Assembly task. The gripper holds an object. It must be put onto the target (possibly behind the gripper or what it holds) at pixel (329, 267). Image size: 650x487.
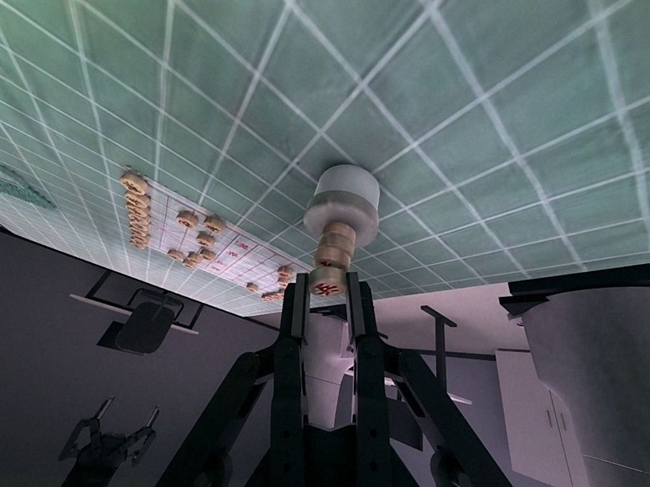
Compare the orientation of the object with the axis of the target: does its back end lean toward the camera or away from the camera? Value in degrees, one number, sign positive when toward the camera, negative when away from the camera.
7

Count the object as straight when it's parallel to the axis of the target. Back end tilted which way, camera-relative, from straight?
Toward the camera.

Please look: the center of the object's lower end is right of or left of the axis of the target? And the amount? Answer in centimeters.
0.05 cm left

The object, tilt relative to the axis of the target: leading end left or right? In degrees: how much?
14 degrees left

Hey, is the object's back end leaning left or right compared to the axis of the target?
Right

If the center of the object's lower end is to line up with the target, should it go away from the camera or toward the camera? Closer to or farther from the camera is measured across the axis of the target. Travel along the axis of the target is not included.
Away
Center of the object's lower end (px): (327, 275)
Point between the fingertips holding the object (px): (327, 288)
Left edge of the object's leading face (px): (307, 274)
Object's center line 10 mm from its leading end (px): (327, 289)
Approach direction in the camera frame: [0.23, -0.83, 0.51]
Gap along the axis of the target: 0.68 cm
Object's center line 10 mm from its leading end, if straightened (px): (323, 289)
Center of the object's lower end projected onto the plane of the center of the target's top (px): (329, 266)
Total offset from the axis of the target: 0.25 cm
